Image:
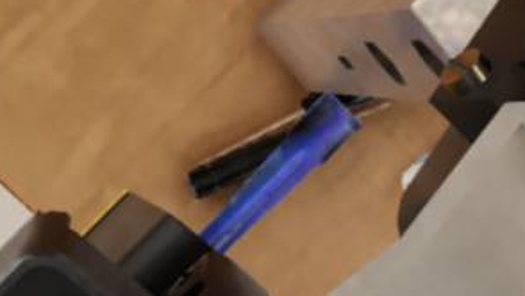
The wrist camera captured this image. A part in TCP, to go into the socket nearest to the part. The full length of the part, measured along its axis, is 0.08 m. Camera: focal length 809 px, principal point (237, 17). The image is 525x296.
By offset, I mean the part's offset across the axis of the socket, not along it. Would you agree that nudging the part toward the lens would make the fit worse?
No

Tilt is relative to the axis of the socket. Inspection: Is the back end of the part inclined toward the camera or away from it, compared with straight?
The back end is inclined 17° away from the camera.
